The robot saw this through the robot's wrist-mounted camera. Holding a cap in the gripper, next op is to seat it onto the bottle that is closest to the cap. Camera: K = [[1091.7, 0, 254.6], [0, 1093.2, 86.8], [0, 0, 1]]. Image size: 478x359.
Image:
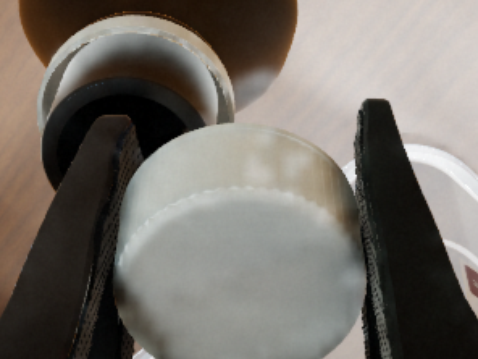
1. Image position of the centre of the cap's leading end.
[239, 224]
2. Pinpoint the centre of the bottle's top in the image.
[126, 157]
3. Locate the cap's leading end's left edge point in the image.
[120, 212]
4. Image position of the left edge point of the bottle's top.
[38, 147]
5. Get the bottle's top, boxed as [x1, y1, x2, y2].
[39, 78, 213, 231]
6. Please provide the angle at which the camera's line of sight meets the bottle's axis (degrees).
29°
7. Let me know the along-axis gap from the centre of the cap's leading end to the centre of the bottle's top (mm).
16.8 mm
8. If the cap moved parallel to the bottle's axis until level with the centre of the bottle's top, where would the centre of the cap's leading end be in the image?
[240, 160]
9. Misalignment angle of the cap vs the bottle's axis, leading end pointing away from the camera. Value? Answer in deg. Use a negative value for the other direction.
-4
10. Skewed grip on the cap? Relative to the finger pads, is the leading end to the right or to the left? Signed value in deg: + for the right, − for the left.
-1
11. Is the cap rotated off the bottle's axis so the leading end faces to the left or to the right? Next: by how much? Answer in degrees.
left, 1°
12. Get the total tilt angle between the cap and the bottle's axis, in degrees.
4°
